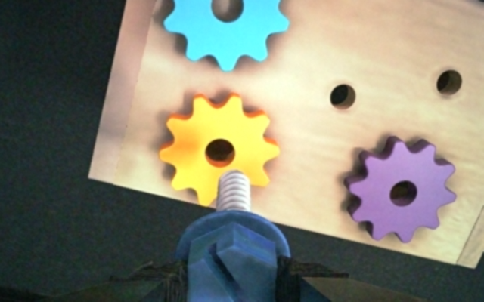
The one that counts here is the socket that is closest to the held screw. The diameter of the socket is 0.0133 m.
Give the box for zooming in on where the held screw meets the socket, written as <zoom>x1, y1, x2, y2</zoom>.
<zoom>130, 130, 290, 290</zoom>
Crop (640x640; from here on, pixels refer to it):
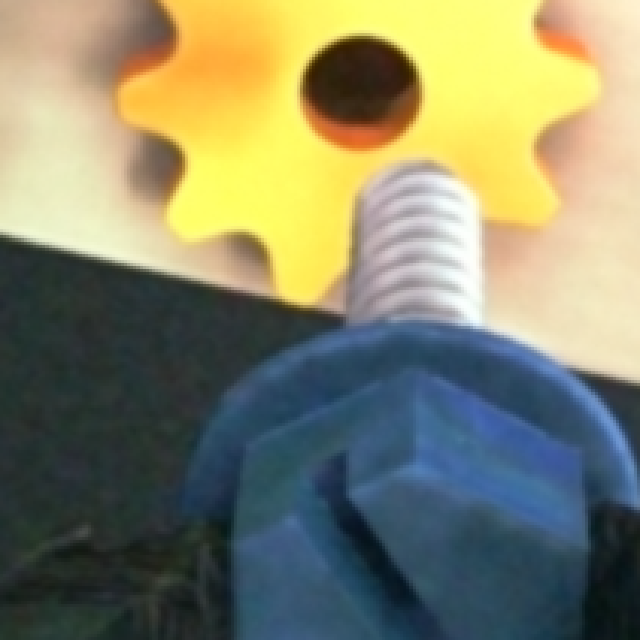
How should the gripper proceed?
Tilt the held screw's back end 6 degrees right and 7 degrees towards the camera, pivoting on its leading end. Move the held screw 3 mm left and 3 mm towards the camera. Then push it straight in.
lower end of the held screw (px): (411, 206)
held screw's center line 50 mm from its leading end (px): (401, 542)
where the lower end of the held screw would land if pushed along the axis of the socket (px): (394, 111)
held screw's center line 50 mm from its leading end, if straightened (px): (457, 462)
